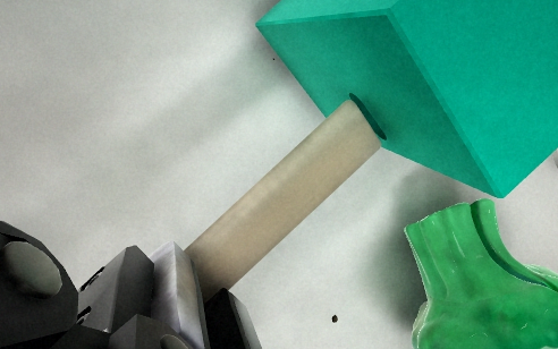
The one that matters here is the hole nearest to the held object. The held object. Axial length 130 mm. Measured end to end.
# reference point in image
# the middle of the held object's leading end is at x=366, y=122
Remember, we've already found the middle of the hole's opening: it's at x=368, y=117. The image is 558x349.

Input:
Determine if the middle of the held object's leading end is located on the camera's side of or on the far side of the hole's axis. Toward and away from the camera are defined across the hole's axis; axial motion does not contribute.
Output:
camera's side
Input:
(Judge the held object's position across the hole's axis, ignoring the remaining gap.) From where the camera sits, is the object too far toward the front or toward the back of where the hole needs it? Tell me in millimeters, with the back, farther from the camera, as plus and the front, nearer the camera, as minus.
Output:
-3.8 mm
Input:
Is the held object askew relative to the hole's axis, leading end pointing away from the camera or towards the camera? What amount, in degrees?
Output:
6° away
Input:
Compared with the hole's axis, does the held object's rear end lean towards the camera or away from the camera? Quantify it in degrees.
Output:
6° towards
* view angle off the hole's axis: 75°
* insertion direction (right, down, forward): [0.74, -0.67, 0.02]
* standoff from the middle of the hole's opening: 2.1 mm
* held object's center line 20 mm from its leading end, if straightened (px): x=299, y=183
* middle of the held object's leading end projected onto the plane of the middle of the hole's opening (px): x=373, y=115
